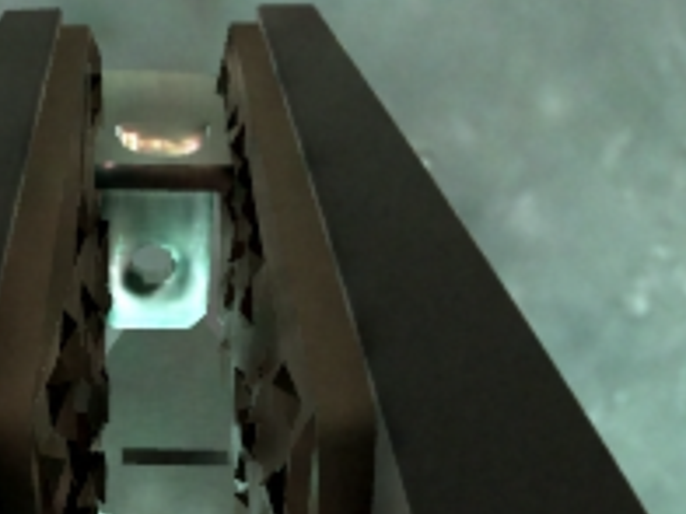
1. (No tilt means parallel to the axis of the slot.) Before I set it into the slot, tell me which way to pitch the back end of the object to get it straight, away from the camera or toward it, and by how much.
Away from the camera by 7.6°
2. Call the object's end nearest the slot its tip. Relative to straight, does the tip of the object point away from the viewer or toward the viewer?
away
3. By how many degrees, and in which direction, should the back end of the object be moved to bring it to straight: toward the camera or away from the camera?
7.6°, away from the camera
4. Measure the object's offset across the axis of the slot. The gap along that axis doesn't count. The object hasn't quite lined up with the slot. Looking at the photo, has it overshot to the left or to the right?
It has overshot to the left.
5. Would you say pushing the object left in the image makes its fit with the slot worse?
Yes
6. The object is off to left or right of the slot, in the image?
Left
